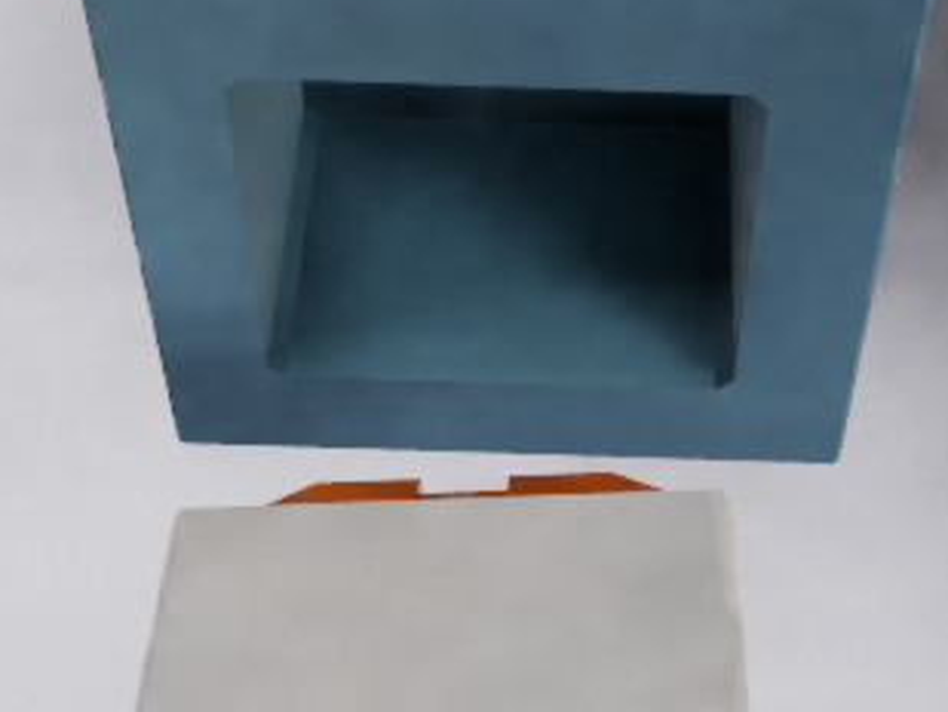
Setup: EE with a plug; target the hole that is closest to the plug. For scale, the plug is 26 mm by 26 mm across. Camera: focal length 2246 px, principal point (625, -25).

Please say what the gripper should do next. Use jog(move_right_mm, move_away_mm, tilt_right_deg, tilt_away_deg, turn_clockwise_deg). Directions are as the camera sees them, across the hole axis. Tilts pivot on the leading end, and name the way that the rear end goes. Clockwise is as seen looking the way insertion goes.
jog(0.1, -8.5, -1, 17, 4)
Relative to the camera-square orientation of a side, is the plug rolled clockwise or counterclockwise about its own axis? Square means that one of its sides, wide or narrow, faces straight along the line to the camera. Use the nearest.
Counterclockwise
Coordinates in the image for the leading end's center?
(475, 582)
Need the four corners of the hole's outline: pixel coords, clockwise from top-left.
(221, 77), (770, 96), (733, 390), (267, 375)
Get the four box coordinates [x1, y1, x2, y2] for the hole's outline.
[221, 77, 770, 390]
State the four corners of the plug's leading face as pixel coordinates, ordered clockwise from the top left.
(247, 475), (681, 459), (687, 682), (283, 696)
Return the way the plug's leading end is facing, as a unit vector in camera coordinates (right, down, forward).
[-0.02, -0.52, 0.86]
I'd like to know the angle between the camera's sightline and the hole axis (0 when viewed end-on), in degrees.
55
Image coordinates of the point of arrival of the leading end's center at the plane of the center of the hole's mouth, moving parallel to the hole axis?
(491, 335)
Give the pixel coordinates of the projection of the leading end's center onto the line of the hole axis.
(481, 500)
